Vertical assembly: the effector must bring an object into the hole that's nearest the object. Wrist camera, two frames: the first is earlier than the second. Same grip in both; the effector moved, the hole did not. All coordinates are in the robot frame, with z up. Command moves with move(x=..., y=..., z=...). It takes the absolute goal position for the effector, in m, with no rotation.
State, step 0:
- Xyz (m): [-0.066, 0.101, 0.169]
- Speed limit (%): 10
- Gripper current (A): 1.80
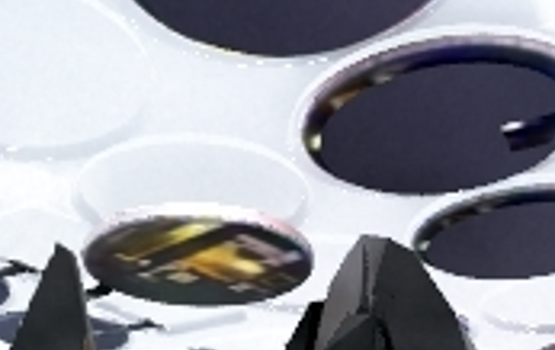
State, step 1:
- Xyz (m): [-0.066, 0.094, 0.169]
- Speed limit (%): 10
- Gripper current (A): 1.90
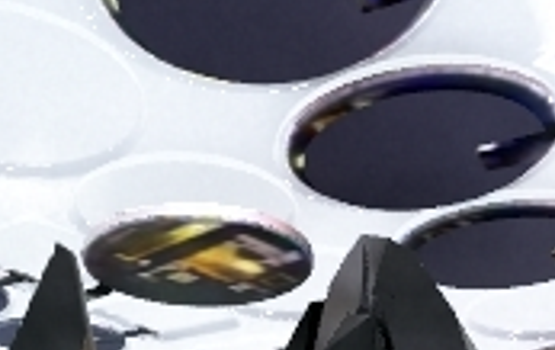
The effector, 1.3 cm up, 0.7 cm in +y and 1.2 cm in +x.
move(x=-0.054, y=0.101, z=0.182)
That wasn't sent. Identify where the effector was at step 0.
[-0.066, 0.101, 0.169]
